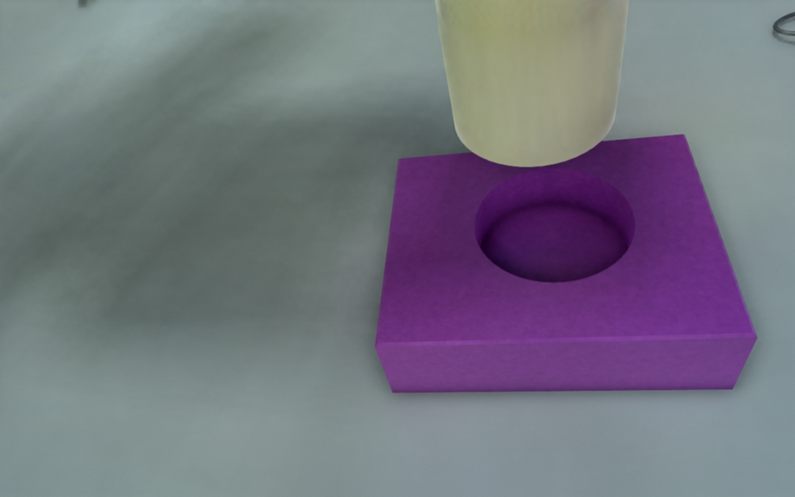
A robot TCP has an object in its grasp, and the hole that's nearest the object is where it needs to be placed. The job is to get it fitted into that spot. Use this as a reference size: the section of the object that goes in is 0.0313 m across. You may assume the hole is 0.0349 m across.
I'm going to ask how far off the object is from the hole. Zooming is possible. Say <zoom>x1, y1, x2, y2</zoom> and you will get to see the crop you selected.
<zoom>220, 0, 680, 460</zoom>
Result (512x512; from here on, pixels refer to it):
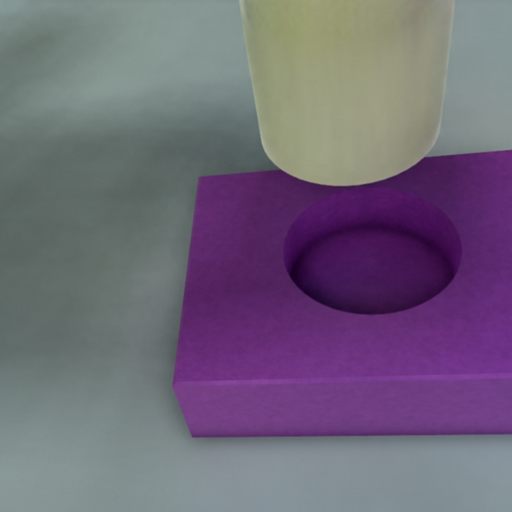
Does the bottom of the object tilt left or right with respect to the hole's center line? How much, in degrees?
0.0°
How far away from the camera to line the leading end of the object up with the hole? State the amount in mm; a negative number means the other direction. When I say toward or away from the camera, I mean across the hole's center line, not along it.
-3.8
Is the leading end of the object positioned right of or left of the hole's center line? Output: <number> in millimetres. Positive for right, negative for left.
-4.0
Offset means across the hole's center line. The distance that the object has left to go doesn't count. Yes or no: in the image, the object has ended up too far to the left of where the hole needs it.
Yes
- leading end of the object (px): [347, 137]
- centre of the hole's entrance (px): [369, 246]
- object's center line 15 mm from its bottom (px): [346, 64]
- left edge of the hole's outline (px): [282, 247]
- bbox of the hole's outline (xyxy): [283, 187, 461, 314]
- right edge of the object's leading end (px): [433, 133]
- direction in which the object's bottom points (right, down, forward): [0.18, 0.65, 0.74]
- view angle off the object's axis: 51.8°
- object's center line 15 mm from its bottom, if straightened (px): [346, 64]
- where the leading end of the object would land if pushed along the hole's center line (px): [349, 232]
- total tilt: 0.4°
